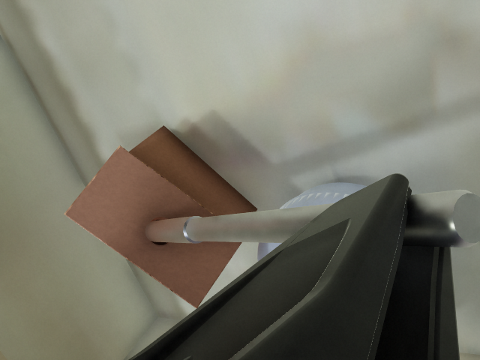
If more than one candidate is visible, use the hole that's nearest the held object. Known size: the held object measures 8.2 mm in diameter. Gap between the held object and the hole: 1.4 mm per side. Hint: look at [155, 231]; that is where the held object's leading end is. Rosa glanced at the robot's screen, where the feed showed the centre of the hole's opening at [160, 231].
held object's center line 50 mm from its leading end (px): [196, 229]
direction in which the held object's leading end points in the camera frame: [-0.40, 0.10, 0.91]

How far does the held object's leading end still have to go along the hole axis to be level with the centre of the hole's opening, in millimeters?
Unclear from nearly end-on: probably 0 to 13 mm. A side view would settle it.
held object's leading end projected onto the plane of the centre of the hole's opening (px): [155, 231]

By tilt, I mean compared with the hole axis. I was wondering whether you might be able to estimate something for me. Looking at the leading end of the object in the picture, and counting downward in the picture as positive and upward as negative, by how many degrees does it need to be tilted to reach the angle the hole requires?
+3°

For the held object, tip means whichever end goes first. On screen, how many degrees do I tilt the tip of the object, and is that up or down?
3°, down

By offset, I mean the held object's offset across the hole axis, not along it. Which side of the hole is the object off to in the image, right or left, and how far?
Left, 2 mm

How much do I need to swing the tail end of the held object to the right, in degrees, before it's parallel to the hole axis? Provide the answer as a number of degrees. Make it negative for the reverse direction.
-11

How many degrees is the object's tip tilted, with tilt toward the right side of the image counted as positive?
-11°

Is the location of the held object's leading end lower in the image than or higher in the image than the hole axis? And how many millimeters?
0 mm
